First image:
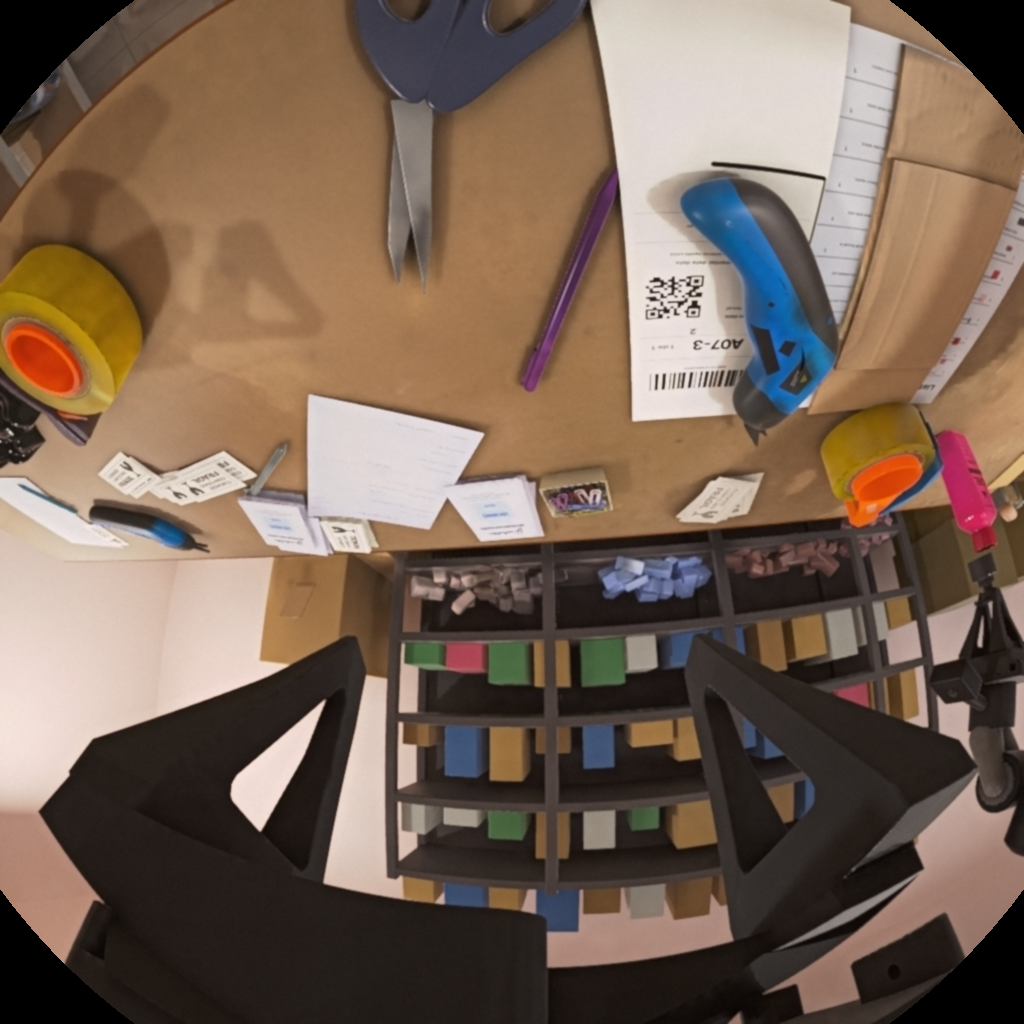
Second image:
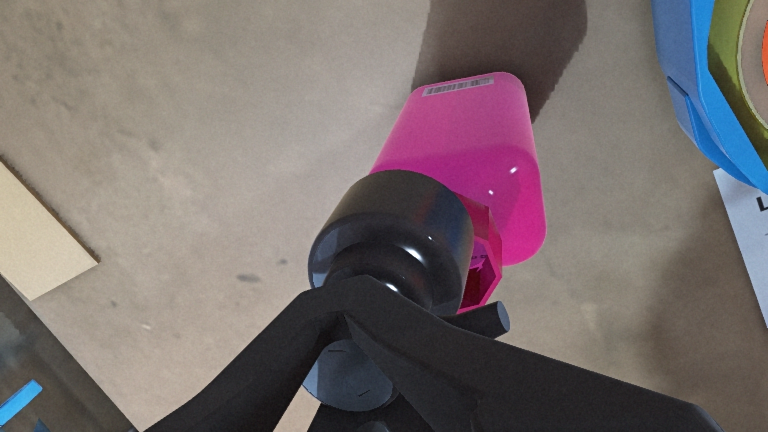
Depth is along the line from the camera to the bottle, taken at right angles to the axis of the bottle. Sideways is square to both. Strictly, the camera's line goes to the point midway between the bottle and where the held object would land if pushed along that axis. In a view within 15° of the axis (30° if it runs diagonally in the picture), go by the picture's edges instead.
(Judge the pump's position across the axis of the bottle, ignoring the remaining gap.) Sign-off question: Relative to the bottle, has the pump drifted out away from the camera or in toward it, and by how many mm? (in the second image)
In toward the camera, 12.5 mm
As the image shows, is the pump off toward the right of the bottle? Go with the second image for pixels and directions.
No
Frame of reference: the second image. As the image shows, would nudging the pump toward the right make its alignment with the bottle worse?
No
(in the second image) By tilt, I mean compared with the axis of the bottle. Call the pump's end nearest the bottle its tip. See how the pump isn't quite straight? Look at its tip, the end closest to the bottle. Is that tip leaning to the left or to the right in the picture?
Right
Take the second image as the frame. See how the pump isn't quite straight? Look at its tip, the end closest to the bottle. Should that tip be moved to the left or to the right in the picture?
Left
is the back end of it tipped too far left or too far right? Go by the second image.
left
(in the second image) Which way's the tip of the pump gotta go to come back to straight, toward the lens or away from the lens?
Away
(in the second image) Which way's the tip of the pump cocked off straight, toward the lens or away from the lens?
Toward
